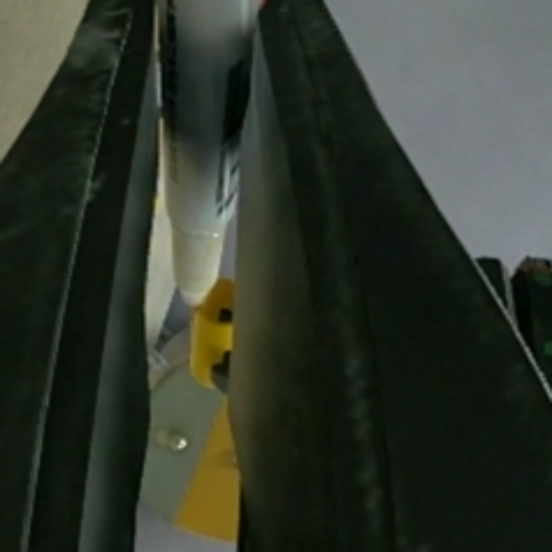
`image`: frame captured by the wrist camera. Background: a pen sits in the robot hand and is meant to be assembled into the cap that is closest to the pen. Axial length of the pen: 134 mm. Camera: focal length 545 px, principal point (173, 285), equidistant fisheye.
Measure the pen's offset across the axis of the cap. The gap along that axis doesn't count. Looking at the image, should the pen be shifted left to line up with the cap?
No

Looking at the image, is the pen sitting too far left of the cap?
Yes

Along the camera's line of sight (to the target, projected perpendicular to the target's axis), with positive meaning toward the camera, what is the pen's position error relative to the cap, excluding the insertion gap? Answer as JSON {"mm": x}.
{"mm": 2}
